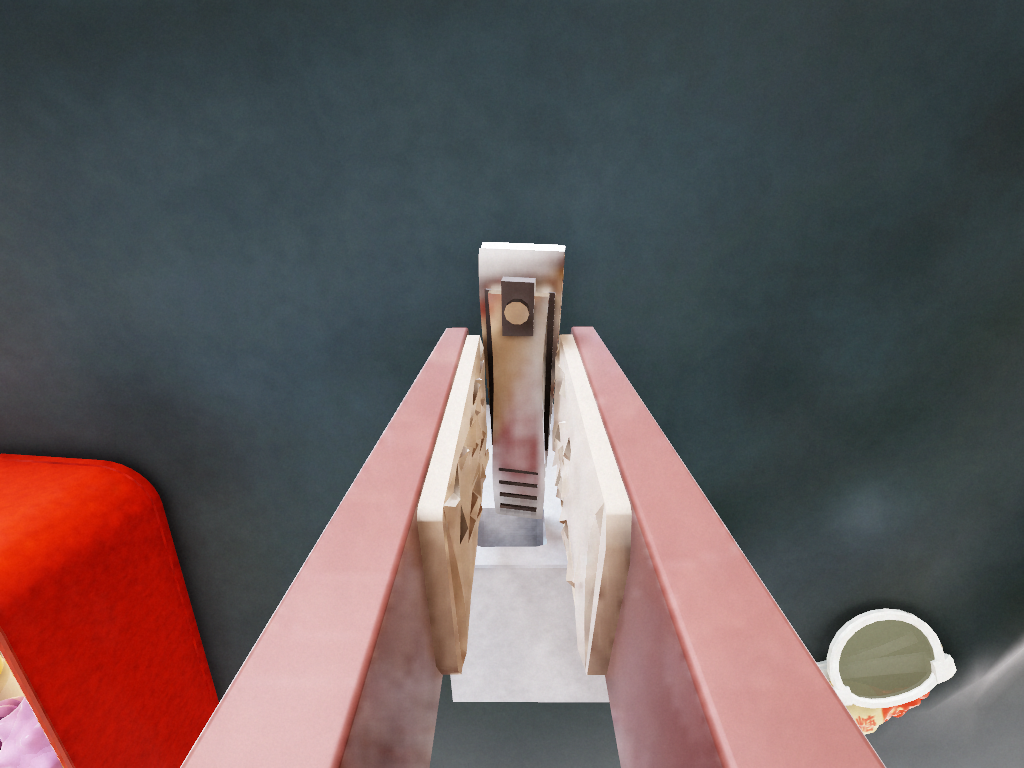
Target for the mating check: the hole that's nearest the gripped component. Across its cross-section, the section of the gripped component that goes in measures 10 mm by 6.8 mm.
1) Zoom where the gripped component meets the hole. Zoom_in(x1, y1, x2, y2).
zoom_in(350, 300, 680, 630)
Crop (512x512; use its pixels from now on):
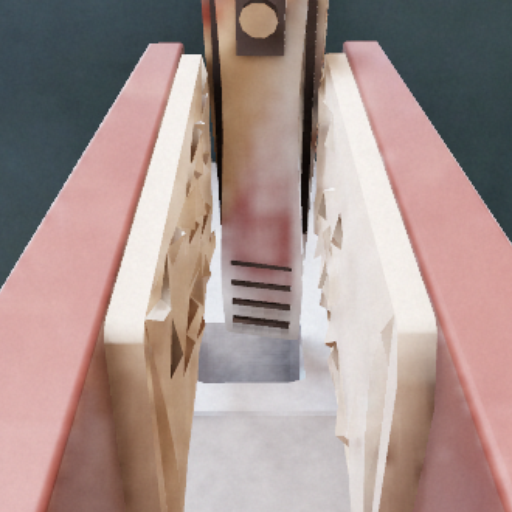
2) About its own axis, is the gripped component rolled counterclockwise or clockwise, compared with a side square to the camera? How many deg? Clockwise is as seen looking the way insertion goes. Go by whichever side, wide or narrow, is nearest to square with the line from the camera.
8 degrees clockwise
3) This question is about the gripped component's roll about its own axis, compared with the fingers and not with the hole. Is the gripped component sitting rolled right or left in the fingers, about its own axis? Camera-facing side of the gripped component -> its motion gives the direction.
Left
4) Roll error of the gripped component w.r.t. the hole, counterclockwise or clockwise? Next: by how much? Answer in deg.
8 degrees clockwise
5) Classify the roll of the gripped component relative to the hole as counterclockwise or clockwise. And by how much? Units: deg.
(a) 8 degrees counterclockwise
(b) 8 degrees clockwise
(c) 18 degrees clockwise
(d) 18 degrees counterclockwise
b
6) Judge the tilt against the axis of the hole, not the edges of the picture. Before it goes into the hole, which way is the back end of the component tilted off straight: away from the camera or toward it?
The back end is tilted 15° toward the camera.
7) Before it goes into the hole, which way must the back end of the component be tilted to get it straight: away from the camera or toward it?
The back end must be tilted 15° away from the camera.
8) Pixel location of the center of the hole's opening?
(247, 350)
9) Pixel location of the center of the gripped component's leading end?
(264, 322)
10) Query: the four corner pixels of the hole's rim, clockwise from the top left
(195, 322), (300, 322), (306, 382), (187, 383)
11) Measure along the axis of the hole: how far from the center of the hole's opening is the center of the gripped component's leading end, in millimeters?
4.4 mm
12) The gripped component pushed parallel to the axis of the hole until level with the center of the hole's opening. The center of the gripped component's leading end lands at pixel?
(265, 349)
